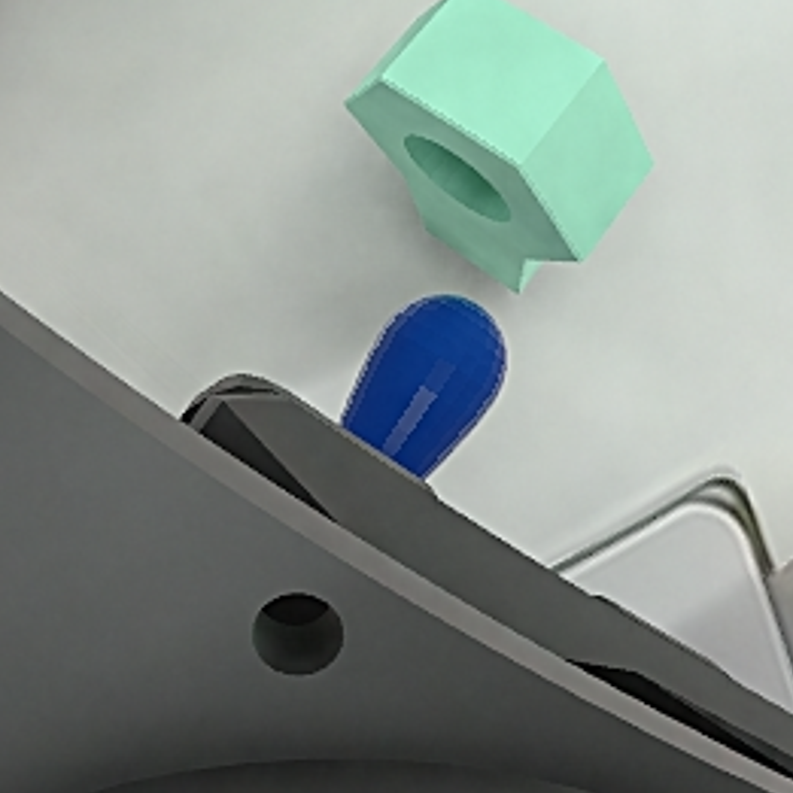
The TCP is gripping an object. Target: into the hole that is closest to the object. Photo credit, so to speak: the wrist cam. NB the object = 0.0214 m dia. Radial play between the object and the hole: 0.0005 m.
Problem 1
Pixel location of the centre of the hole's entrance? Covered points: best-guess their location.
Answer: (456, 179)
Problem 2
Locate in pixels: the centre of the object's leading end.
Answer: (476, 305)
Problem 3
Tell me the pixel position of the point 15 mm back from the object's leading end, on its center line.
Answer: (426, 383)
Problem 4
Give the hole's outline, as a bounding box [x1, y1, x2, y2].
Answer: [403, 134, 511, 222]
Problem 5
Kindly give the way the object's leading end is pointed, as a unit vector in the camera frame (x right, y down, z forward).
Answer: [0.54, -0.83, 0.14]
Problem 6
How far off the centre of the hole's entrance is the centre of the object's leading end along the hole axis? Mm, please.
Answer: 15.5 mm
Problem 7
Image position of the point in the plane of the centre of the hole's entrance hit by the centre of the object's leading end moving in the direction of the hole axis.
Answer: (532, 231)
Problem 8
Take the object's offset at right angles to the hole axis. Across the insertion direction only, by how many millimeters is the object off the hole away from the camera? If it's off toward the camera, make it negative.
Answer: -3.5 mm
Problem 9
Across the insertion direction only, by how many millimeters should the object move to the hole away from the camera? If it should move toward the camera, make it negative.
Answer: +3.5 mm
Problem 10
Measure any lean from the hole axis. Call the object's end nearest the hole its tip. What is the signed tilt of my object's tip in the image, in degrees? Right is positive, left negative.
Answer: -4.6°
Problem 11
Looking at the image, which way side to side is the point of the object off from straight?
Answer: Left
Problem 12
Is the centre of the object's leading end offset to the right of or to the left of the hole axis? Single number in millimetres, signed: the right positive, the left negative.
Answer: 15.2
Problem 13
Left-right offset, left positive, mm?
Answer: -15.2 mm
